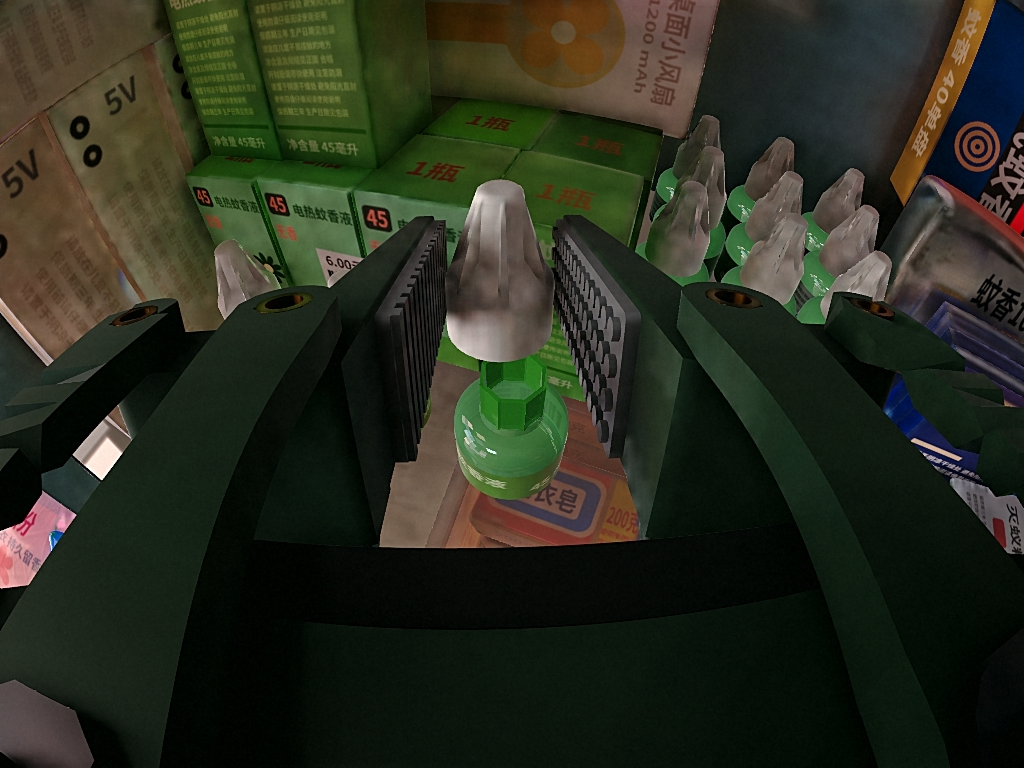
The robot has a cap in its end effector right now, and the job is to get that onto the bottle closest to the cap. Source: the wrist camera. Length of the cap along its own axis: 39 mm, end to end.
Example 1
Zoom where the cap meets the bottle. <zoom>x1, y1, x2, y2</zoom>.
<zoom>350, 160, 690, 500</zoom>
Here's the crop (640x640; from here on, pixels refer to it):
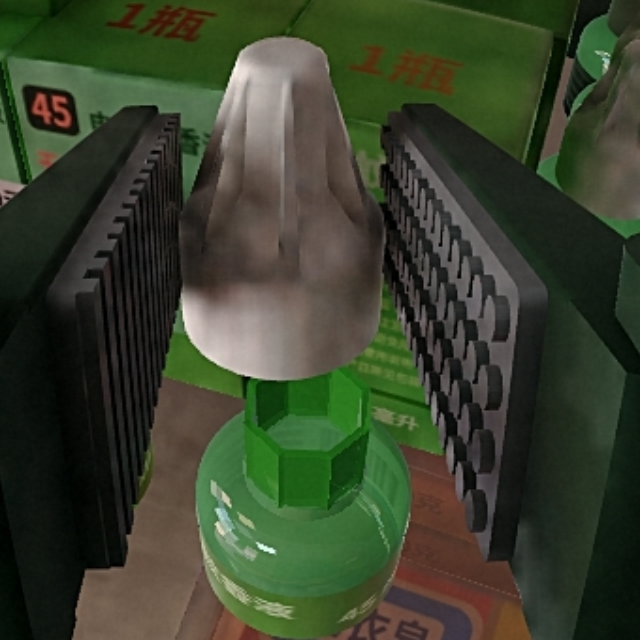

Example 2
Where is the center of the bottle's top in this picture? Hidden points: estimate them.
[307, 404]

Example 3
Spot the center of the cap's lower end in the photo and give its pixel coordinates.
[281, 310]

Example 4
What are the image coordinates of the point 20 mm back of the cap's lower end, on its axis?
[281, 190]

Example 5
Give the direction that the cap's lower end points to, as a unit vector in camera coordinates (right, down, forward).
[-0.02, 0.66, 0.75]

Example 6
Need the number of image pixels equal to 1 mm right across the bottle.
6.2

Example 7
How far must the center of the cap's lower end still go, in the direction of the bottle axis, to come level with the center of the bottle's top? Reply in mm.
25.8 mm

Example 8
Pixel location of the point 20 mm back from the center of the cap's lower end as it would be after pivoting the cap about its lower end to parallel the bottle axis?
[282, 201]

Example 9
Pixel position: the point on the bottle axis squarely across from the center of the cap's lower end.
[313, 296]

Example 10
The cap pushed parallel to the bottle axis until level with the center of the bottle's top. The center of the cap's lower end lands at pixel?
[280, 418]

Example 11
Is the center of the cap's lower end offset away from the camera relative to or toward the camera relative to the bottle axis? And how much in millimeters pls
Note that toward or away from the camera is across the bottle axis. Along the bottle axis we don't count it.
Toward, 2.8 mm

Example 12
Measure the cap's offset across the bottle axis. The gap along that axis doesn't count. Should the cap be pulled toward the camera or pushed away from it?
pushed

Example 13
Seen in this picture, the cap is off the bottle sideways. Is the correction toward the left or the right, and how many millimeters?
Toward the right, 4.3 mm

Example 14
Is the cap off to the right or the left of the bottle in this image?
The left

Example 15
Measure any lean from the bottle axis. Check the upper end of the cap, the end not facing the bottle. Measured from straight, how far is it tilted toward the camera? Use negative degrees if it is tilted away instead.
-6.3°

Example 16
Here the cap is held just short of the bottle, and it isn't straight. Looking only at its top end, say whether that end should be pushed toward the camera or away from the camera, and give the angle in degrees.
Toward the camera, 6.3°
